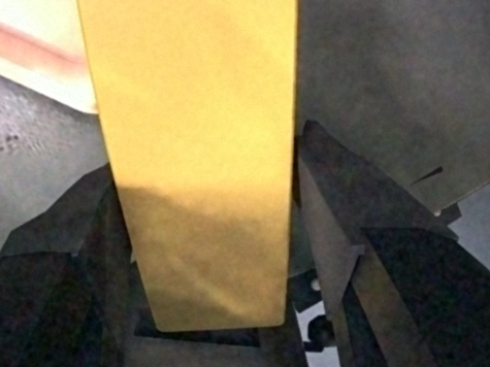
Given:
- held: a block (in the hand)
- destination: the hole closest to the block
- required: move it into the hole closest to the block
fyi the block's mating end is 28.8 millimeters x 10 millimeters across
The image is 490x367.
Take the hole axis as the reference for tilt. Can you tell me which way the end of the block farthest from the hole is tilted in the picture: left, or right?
Left

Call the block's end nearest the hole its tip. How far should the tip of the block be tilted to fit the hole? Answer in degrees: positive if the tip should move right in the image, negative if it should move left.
-11°

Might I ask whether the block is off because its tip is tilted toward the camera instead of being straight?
No

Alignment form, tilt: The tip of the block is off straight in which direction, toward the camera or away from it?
The tip is off straight by 12° away from the camera.

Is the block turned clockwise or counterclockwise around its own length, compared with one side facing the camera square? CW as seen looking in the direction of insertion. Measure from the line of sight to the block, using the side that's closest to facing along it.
clockwise

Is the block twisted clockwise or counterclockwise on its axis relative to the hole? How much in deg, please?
0 degrees

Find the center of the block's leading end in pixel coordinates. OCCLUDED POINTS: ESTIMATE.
(220, 313)

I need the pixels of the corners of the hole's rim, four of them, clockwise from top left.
(139, 306), (256, 318), (260, 347), (133, 335)

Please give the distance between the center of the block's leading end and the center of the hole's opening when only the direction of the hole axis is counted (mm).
5.0 mm

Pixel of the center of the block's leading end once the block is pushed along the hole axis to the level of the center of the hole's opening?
(217, 329)

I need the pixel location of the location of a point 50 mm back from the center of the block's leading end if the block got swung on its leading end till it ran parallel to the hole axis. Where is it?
(259, 92)

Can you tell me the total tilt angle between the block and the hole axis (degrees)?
16 degrees
